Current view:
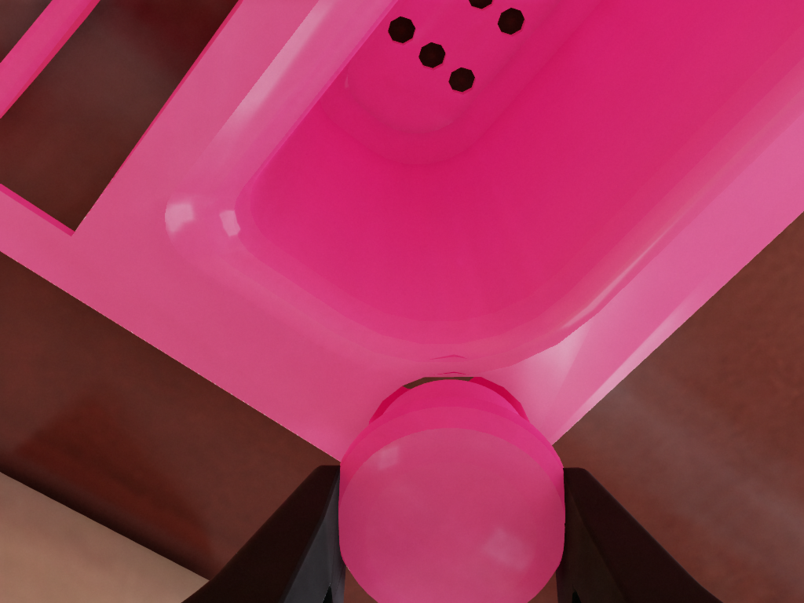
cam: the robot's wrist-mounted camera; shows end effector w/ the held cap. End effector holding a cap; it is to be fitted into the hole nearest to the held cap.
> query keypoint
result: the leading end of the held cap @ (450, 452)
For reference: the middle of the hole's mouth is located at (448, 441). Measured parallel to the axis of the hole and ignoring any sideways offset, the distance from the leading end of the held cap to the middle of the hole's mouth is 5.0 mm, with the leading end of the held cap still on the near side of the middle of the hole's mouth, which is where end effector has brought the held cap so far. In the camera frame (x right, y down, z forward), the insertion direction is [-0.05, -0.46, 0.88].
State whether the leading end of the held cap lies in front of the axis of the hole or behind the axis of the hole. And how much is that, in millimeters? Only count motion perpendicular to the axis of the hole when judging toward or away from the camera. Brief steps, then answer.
Leading end at (450, 452), hole at (448, 441)
Gap along the axis ≈ 5.0 mm
Pushed straight in, it lands at (447, 431)
Its miss has a component of 9.8 px toward the viewer
Scale that way ≈ 5.63 px/mm
Offset = 9.8 / 5.63 = 1.7 mm
Answer: In front, 1.7 mm

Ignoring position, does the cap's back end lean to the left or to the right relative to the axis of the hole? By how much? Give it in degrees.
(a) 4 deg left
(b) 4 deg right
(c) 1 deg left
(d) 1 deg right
a

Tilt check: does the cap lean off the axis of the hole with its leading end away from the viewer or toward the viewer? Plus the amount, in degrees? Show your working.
If it were straight, the cap would be seen about 37° from end-on
It's seen about 27° from end-on
Its back end leans 37 - 27 = 10° toward the viewer, so its leading end points away from the viewer
Answer: Away, 10 deg
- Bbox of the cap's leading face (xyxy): [372, 379, 530, 521]
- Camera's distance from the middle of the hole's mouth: 13.5 cm
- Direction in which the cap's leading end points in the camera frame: [0.05, -0.31, 0.95]
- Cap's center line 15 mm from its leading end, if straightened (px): (462, 525)
